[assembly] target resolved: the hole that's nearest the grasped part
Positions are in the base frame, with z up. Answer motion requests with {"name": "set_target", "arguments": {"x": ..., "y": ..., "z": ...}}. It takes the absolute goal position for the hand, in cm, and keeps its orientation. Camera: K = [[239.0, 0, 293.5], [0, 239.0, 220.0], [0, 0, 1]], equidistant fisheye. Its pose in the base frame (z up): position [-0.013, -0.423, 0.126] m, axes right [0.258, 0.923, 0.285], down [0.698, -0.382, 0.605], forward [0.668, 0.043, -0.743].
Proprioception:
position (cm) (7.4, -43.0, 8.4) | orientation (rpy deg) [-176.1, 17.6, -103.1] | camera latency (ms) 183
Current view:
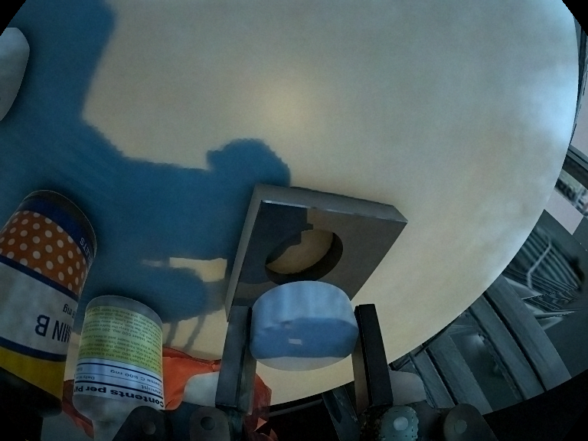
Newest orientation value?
[-176.1, 17.6, -103.1]
